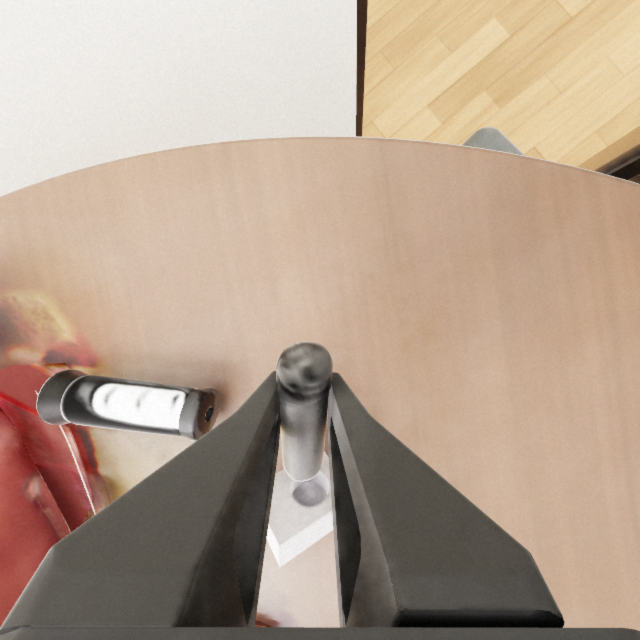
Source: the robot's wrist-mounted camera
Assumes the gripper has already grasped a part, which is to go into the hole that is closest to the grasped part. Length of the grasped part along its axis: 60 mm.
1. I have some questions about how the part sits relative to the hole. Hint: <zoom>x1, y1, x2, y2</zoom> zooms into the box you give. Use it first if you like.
<zoom>190, 340, 400, 550</zoom>
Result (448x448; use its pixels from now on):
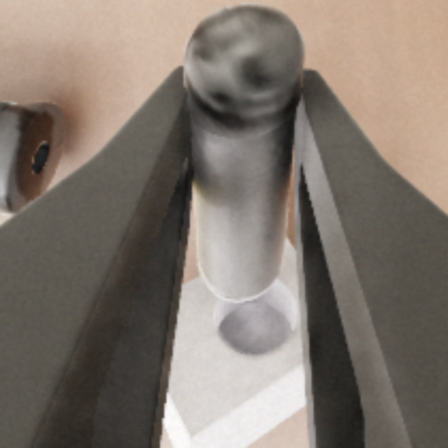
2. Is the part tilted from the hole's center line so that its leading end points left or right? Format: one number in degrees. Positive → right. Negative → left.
1
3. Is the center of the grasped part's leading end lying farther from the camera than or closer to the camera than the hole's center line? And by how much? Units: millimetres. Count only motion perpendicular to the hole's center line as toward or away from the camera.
1.3 mm closer
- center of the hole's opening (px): (255, 312)
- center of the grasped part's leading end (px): (239, 268)
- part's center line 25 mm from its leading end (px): (240, 187)
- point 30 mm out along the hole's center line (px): (260, 225)
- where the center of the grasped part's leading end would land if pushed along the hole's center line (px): (238, 318)
